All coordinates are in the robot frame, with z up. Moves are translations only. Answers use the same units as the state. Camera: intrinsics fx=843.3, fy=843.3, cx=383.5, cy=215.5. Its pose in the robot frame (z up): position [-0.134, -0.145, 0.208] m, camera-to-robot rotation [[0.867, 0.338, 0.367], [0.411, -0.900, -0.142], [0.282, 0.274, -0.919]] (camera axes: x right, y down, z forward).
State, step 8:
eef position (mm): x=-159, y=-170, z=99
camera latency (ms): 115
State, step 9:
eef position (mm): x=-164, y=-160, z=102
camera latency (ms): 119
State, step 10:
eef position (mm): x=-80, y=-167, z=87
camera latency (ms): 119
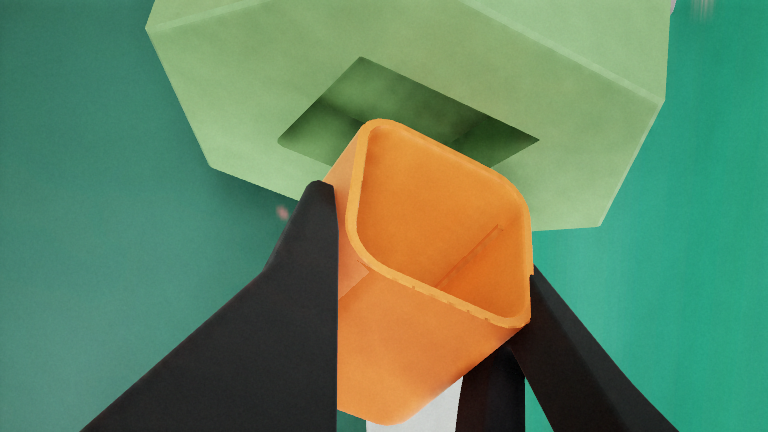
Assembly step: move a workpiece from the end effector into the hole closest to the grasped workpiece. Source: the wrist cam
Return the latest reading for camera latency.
119 ms
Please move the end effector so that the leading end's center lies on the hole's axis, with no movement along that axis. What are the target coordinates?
x=-84, y=-164, z=91
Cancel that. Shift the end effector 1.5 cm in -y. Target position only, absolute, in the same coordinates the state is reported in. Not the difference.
x=-80, y=-182, z=87
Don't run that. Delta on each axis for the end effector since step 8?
x=79, y=3, z=-12
